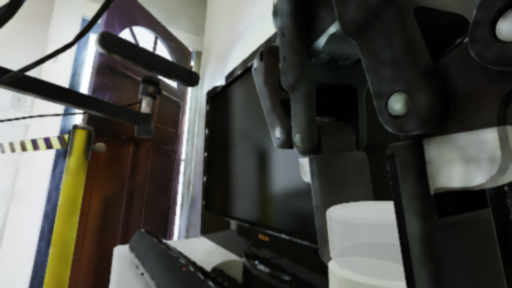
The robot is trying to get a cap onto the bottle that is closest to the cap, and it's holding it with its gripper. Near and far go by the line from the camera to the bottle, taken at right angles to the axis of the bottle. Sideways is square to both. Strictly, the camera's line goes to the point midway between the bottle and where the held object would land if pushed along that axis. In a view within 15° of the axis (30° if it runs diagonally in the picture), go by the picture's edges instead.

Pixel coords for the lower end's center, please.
(384, 256)
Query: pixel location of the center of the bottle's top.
(372, 269)
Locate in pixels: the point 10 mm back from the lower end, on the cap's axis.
(378, 220)
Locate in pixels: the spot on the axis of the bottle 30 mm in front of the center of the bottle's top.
(364, 164)
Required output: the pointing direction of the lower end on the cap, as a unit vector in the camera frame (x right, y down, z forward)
[0.09, 0.99, -0.12]
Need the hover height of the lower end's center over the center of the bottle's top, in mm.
3.9 mm
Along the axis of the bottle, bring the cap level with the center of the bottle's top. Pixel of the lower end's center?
(385, 271)
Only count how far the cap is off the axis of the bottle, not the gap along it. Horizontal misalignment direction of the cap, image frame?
right
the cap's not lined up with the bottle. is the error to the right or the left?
to the right
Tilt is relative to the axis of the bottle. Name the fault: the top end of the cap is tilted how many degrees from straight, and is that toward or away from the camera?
6 degrees toward the camera
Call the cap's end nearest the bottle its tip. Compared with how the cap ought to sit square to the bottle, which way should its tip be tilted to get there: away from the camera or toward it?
Toward it
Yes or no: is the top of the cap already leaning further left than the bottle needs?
yes
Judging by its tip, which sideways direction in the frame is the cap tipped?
Right
